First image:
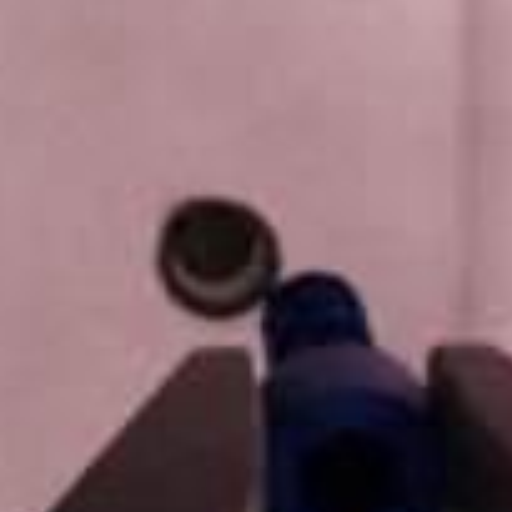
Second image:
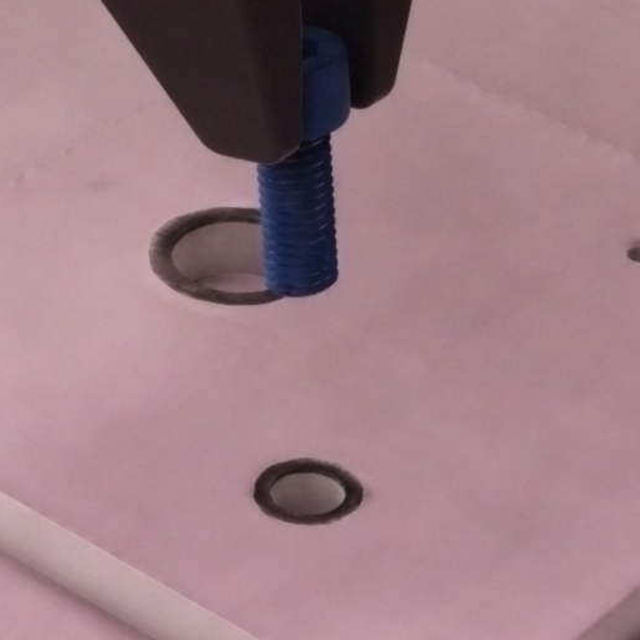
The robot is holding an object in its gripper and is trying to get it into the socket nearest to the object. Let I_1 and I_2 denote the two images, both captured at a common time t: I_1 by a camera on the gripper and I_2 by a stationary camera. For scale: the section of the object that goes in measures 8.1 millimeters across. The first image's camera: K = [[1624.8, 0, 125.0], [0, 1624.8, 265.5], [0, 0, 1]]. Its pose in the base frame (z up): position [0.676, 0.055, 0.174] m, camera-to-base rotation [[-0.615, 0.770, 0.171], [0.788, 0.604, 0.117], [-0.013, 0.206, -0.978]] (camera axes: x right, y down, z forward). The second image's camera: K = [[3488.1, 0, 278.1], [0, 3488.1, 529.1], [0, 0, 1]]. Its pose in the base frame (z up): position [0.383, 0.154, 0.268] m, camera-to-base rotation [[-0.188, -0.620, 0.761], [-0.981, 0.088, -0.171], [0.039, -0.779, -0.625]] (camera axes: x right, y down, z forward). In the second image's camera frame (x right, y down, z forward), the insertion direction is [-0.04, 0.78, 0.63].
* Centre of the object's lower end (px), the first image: (312,316)
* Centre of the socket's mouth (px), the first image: (216,258)
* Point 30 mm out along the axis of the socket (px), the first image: (231,332)
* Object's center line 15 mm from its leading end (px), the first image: (330,395)
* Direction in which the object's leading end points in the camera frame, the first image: [0.02, -0.34, 0.94]
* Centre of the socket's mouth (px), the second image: (307,491)
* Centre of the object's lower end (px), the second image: (301,280)
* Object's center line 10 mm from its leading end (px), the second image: (296,200)
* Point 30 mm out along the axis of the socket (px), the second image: (319,281)
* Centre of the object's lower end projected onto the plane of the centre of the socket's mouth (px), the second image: (289,523)
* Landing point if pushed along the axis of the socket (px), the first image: (278,235)
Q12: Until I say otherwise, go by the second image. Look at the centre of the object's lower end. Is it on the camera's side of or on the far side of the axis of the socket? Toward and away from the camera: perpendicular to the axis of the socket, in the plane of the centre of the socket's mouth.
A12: Camera's side
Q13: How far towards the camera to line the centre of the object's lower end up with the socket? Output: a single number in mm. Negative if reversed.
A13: -6.2
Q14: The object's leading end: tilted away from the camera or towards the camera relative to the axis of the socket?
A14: Towards
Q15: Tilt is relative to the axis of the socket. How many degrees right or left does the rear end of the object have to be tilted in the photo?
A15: 6° right.
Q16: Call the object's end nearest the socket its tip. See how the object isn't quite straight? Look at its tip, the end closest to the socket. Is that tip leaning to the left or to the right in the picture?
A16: Right
